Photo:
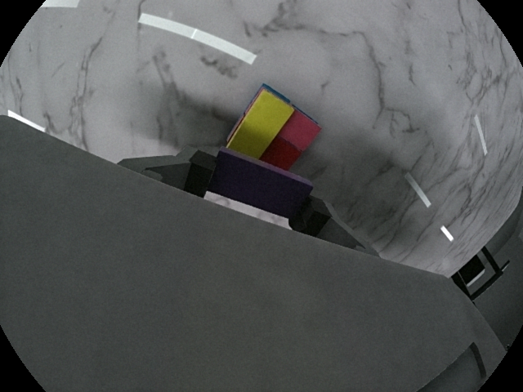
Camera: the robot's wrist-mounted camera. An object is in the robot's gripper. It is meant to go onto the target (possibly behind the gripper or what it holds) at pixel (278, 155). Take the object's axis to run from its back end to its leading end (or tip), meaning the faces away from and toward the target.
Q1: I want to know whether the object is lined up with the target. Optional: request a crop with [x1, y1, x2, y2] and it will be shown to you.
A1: [200, 90, 360, 250]
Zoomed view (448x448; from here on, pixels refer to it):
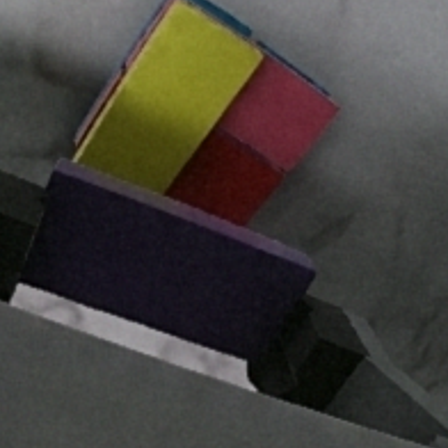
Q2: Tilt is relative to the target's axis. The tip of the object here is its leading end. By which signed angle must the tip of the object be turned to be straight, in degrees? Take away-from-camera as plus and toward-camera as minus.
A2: -7°
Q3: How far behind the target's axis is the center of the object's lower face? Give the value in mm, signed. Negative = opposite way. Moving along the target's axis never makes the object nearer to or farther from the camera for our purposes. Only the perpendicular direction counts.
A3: -7.2
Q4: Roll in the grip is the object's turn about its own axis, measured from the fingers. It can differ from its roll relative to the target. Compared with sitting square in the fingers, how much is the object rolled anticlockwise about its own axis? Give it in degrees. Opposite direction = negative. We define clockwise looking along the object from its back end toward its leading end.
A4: 1
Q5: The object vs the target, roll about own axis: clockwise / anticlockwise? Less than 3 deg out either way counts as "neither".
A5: anticlockwise
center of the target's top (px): (220,184)
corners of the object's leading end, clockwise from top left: (59,155), (307,253), (254,343), (22,262)
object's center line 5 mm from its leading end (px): (166,271)
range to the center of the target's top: 12.5 cm
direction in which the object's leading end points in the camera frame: [-0.04, -0.50, 0.86]
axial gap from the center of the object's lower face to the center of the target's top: 35.6 mm
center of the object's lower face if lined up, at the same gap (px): (248,277)
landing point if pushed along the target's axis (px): (156,167)
